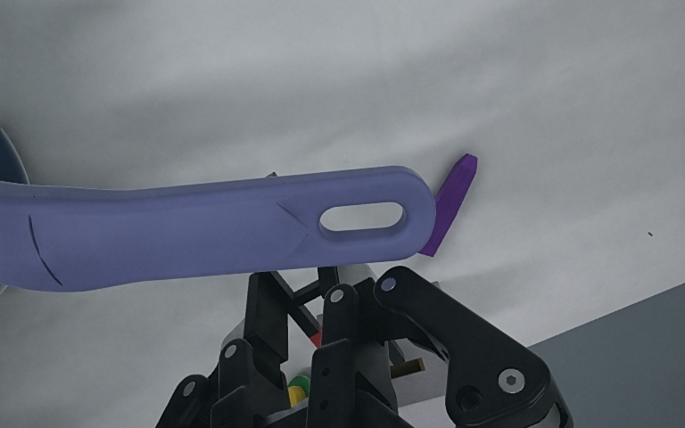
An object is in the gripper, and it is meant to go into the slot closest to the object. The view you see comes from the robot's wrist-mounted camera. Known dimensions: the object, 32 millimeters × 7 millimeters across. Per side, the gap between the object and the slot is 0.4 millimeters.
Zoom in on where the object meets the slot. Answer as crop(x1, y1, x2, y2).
crop(260, 218, 470, 428)
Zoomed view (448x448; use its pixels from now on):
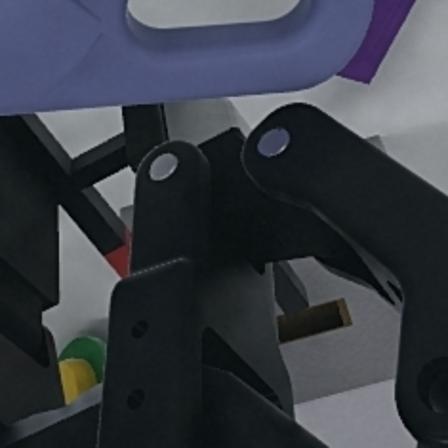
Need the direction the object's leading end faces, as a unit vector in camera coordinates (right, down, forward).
[0.51, 0.77, 0.38]
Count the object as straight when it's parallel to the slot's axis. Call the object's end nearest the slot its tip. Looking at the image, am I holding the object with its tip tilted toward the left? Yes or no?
No
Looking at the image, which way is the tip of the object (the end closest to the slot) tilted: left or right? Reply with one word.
right
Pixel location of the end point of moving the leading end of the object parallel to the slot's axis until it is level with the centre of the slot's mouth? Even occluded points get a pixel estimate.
(257, 350)
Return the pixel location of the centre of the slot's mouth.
(276, 330)
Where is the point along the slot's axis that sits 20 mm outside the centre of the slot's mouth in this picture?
(256, 274)
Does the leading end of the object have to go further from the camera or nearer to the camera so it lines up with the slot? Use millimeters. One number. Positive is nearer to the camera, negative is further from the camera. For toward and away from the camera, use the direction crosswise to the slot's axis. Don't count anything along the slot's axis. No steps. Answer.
-3.5
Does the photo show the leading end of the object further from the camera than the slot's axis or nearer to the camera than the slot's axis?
Nearer
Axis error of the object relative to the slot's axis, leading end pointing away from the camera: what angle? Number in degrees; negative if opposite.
-4
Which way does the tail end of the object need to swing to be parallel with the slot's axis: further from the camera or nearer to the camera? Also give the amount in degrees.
Nearer, 4°
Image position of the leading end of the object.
(248, 324)
